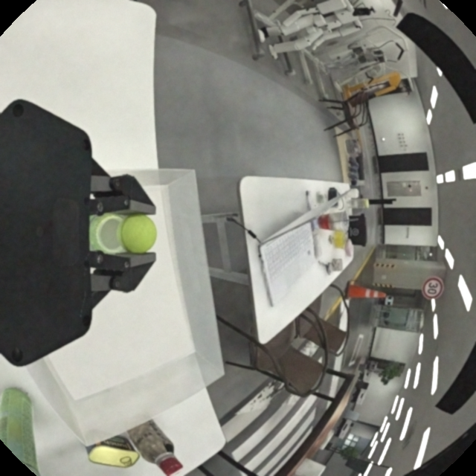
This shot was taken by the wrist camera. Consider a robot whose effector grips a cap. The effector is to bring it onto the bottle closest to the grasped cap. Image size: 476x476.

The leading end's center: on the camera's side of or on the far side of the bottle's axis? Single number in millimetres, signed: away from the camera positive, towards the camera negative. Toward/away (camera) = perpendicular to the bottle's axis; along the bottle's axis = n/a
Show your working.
Leading end at (134, 233), bottle at (116, 234)
Gap along the axis ≈ 4.6 mm
Pushed straight on, it lands at (133, 233)
Its miss has a component of 17.0 px away from the camera
Scale that way ≈ 1.18 px/mm
Offset = 17.0 / 1.18 = 14.4 mm
Final answer: 14.4
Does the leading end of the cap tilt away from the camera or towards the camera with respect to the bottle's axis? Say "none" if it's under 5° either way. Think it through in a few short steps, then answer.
If it were straight, the cap would be seen about 18° from end-on
It's seen about 18° from end-on
Its tail end leans 18 - 18 = 0°
Final answer: none
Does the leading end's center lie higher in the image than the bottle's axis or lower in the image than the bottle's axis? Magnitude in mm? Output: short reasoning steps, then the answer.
Leading end at (134, 233), bottle at (116, 234)
Gap along the axis ≈ 4.6 mm
Pushed straight on, it lands at (133, 233)
Its miss has a component of 1.3 px up in the image
Scale that way ≈ 1.28 px/mm
Offset = 1.3 / 1.28 = 1.0 mm
Final answer: higher, 1.0 mm
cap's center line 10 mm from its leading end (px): (138, 233)
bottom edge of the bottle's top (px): (115, 251)
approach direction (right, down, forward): [-0.72, -0.03, 0.70]
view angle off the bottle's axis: 13°
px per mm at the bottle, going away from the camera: 1.2
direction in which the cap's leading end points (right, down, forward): [-0.71, -0.01, 0.70]
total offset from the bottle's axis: 14.5 mm
